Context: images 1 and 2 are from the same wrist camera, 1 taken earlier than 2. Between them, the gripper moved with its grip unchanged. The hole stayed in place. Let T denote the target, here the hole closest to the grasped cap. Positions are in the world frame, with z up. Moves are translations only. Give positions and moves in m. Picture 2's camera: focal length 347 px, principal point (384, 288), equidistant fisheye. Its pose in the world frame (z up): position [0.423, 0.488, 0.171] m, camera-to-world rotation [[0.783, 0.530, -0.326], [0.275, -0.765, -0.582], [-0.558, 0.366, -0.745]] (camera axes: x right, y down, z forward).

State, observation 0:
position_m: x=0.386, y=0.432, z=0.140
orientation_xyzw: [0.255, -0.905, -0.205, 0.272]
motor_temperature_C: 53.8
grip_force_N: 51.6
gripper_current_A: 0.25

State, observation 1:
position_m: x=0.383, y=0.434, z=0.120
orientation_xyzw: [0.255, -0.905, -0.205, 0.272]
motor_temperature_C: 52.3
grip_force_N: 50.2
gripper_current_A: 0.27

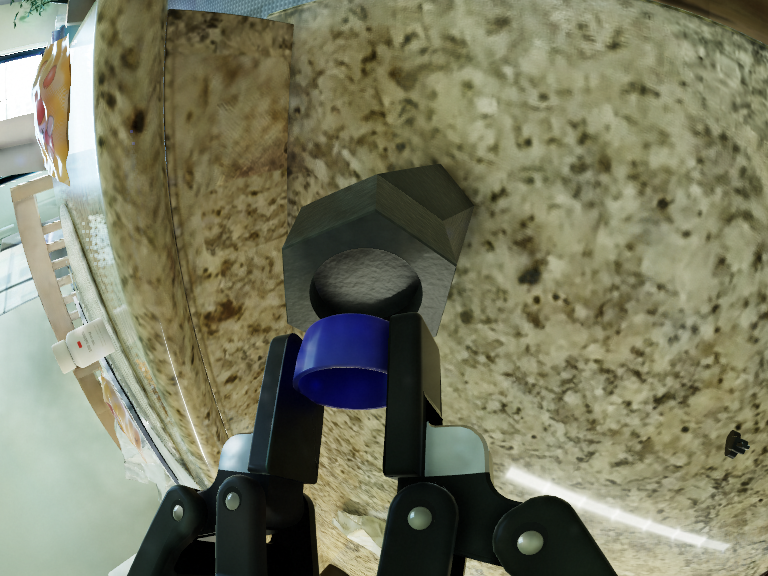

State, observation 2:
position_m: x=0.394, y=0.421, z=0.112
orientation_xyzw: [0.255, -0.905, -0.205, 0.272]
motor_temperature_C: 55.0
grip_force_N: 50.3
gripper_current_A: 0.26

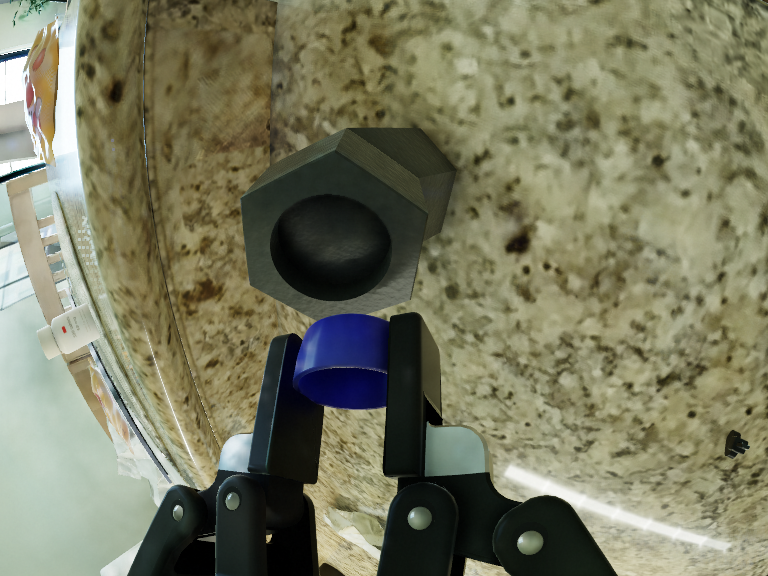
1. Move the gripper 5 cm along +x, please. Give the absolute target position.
x=0.444, y=0.421, z=0.112
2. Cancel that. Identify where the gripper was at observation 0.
x=0.386, y=0.432, z=0.140
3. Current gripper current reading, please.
0.26 A
